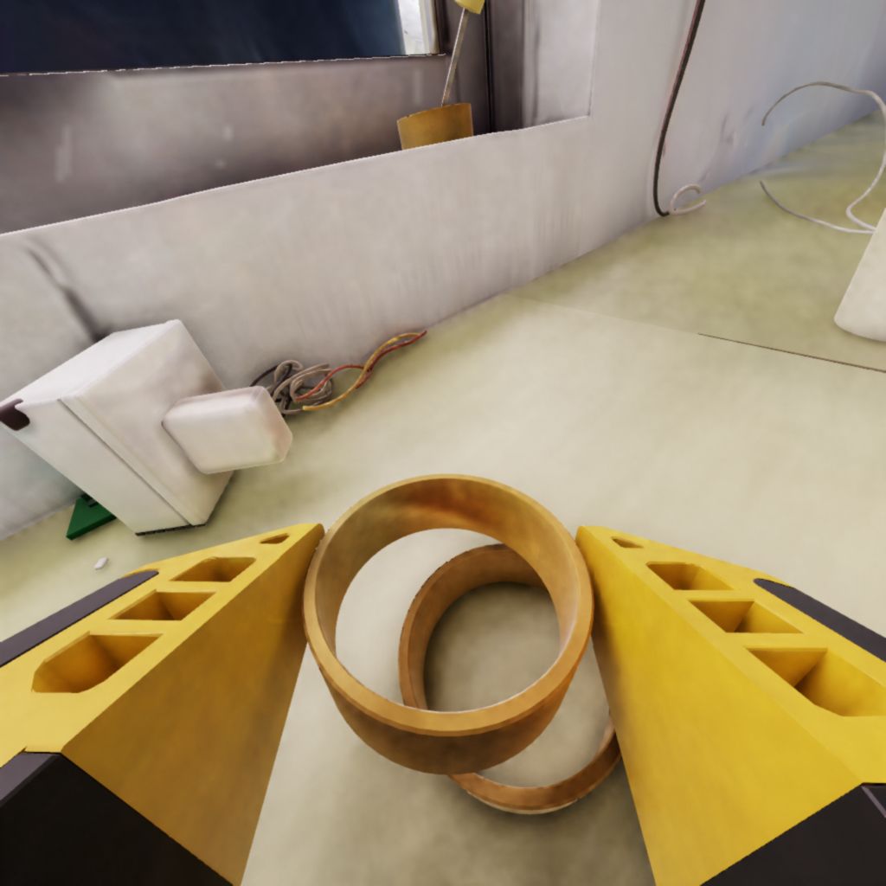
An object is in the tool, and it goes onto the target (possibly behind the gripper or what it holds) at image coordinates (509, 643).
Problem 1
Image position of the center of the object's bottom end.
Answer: (447, 612)
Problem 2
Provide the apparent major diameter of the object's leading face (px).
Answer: 253 px
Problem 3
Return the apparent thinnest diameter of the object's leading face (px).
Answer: 248 px
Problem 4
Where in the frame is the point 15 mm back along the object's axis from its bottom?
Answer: (447, 580)
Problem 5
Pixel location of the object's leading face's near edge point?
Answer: (472, 773)
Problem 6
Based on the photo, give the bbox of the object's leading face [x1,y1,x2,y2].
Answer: [322, 522, 573, 775]
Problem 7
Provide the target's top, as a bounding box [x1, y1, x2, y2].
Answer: [398, 542, 637, 809]
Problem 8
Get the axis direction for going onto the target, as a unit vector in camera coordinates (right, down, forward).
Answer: [0.15, 0.74, 0.65]
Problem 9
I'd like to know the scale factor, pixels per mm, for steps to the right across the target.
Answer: 3.5
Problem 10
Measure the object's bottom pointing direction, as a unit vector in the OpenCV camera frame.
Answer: [0.01, 0.83, 0.56]
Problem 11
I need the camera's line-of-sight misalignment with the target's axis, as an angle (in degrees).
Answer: 18 degrees
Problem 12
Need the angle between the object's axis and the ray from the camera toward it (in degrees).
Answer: 30 degrees
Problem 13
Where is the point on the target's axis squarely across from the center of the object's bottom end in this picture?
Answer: (508, 629)
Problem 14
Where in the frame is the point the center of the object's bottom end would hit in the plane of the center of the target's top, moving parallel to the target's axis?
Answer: (452, 627)
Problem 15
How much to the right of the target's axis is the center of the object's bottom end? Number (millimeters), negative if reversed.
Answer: -16
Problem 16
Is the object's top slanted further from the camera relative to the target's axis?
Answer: Yes
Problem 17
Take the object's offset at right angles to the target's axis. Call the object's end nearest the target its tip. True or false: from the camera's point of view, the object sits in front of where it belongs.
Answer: False
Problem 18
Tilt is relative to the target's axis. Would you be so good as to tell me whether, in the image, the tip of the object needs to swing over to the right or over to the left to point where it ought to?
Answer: It needs to swing 9° over to the right.
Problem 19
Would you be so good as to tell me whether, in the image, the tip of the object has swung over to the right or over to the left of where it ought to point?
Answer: It has swung 9° over to the left.
